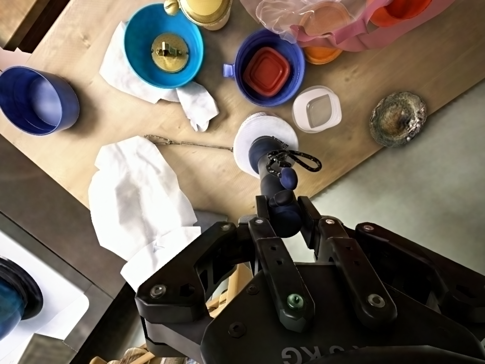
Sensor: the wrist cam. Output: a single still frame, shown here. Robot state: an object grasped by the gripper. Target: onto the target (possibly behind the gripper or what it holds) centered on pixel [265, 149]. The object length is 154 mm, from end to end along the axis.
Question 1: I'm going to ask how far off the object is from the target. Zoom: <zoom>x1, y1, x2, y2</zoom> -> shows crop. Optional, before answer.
<zoom>190, 80, 320, 210</zoom>
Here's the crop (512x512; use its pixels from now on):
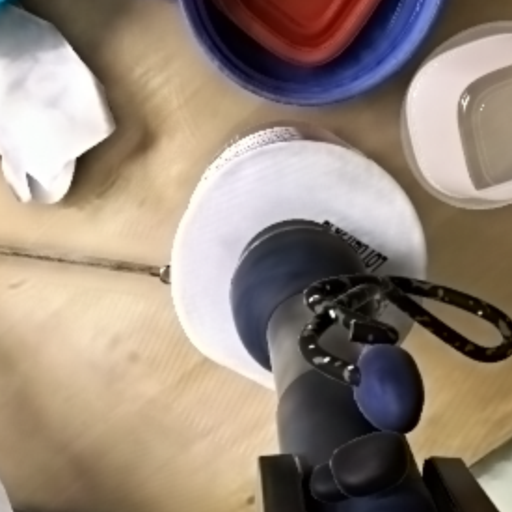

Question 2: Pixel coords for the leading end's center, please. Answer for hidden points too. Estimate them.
[294, 277]

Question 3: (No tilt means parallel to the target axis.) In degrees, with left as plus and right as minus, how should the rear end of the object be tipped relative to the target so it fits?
+2.0°

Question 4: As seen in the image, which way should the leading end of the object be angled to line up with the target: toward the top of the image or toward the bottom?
bottom

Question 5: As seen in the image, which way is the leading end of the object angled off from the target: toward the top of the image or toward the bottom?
top

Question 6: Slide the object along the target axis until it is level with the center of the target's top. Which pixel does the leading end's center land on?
[293, 273]

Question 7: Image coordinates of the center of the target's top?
[298, 275]

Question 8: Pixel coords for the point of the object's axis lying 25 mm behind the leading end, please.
[302, 304]

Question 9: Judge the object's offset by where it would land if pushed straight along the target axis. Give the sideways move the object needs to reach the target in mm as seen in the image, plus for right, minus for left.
+1.7 mm

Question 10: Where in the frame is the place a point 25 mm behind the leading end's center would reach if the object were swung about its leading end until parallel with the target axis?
[299, 295]

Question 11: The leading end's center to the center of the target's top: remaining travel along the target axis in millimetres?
Unclear when looking along the axis: about 0 to 29 mm. A side view would settle it.

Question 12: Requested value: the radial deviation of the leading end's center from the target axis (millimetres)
1.8 mm
